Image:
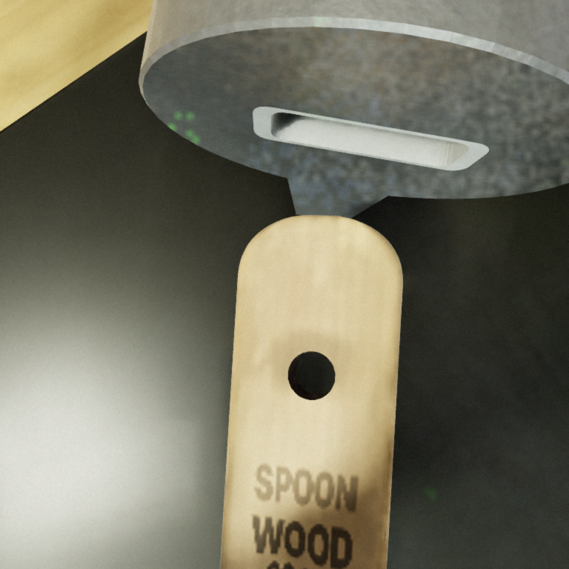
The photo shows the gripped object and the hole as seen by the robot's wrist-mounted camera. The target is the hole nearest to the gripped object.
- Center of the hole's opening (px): (365, 141)
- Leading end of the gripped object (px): (323, 217)
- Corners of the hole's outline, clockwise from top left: (271, 109), (474, 145), (447, 168), (270, 137)
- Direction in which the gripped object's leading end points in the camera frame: [0.06, -1.00, 0.05]
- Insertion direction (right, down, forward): [0.16, -0.98, 0.06]
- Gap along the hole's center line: 12 mm
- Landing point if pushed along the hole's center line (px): (337, 134)
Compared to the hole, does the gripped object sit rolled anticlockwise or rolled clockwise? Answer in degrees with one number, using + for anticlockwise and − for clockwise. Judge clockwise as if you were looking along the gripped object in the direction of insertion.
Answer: 12
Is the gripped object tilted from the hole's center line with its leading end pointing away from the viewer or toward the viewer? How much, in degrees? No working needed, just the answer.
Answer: 1° toward
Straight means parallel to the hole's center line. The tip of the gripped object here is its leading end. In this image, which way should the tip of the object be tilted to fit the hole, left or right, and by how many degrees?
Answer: Right, 6 degrees
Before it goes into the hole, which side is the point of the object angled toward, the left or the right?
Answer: It's angled toward the left.
